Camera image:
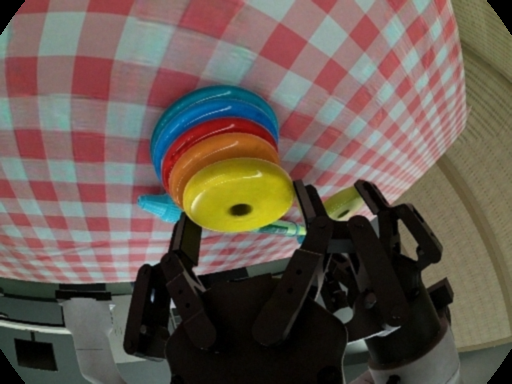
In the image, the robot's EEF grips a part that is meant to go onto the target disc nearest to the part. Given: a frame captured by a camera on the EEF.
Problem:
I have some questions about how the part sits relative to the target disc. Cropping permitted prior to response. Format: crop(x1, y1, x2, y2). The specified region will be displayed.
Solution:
crop(110, 30, 350, 270)
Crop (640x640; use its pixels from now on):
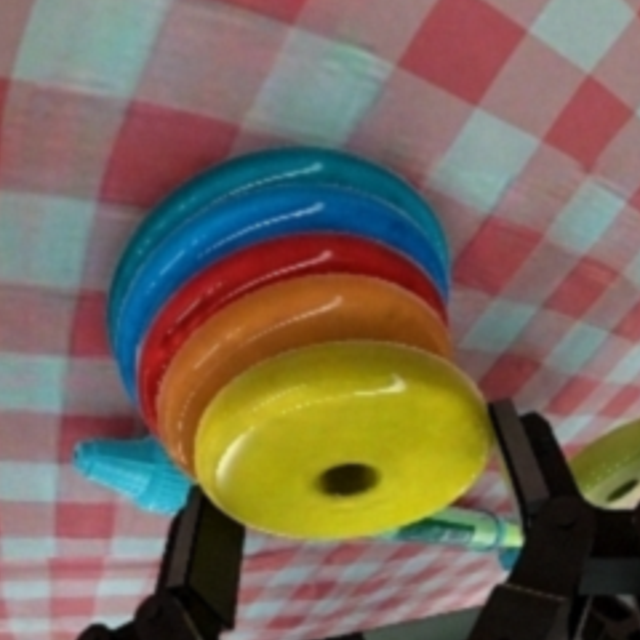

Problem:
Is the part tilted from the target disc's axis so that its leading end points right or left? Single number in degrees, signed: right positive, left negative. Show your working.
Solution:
Leading end at (342, 435)
10 mm back along its center line: (346, 467)
If it were straight, that would be at (354, 466)
The difference has a component of 7.7 px left
At about 3.94 px/mm, that's 7.7 / 3.94 = 2.0 mm
Its back end leans asin(2.0 / 10) = 12° that way, so its leading end points right
Final answer: 12

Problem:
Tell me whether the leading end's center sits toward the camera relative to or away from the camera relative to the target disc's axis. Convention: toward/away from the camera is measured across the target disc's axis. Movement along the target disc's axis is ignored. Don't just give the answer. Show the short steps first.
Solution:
Leading end at (342, 435), target disc at (316, 421)
Gap along the axis ≈ 10.9 mm
Pushed straight on, it lands at (330, 404)
Its miss has a component of 10.9 px toward the camera
Scale that way ≈ 2.13 px/mm
Offset = 10.9 / 2.13 = 5.1 mm
Final answer: Toward

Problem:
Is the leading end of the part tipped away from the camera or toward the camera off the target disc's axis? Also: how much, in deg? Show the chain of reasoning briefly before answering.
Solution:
Leading end at (342, 435)
10 mm back along its center line: (346, 467)
If it were straight, that would be at (354, 466)
The difference has a component of 0.7 px toward the camera
At about 1.98 px/mm, that's 0.7 / 1.98 = 0.4 mm
Its back end leans asin(0.4 / 10) = 2° that way, so its leading end points away from the camera
Final answer: Away, 2°
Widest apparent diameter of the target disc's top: 295 px
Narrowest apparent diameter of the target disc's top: 179 px
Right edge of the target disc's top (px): (454, 371)
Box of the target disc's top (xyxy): [167, 305, 452, 501]
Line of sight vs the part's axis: 55°
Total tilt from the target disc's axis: 12°
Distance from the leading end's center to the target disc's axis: 7.3 mm
